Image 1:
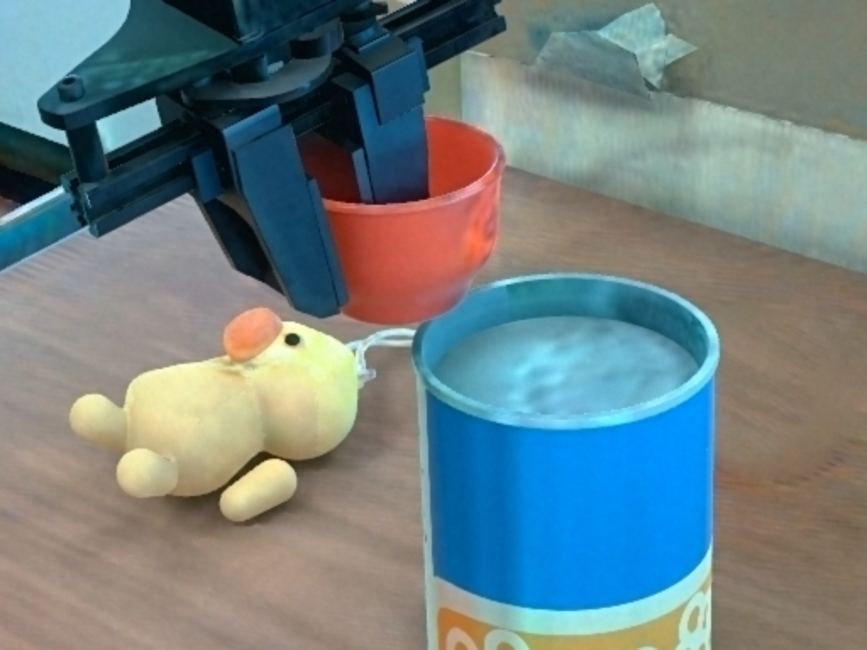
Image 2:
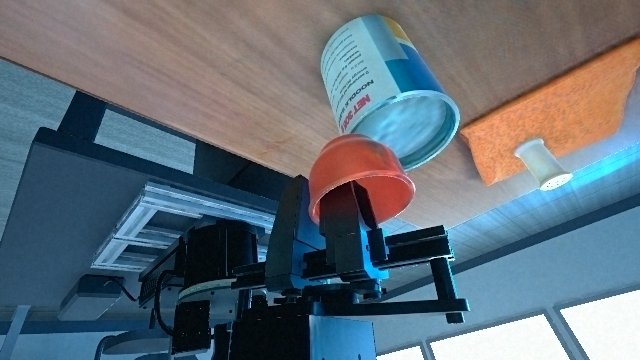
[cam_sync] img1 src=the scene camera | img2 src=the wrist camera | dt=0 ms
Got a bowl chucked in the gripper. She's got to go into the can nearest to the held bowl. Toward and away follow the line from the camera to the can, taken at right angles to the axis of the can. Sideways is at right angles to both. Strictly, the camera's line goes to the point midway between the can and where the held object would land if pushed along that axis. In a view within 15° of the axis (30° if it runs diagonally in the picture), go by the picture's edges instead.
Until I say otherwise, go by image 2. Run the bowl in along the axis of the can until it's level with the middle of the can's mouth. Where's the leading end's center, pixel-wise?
(343, 139)

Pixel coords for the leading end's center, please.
(347, 152)

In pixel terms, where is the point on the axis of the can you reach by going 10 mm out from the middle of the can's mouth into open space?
(407, 154)

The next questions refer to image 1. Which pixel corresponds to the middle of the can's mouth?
(564, 342)

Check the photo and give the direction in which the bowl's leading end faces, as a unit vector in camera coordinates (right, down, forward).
[0.06, 0.89, 0.46]

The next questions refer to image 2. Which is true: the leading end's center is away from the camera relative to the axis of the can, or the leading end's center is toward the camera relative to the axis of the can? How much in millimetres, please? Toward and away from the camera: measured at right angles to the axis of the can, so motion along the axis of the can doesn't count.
toward, 20.2 mm

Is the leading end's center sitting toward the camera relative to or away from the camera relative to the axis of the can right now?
toward

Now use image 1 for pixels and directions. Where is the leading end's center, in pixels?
(399, 298)

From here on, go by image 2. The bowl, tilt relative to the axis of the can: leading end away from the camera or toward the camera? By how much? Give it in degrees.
away, 1°

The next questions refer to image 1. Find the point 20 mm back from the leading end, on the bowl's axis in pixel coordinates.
(393, 211)

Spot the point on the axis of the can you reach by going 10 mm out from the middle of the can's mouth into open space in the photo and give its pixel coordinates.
(564, 299)

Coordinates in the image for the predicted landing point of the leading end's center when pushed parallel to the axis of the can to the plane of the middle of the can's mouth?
(401, 336)

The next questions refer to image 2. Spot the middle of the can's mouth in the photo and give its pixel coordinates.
(401, 141)
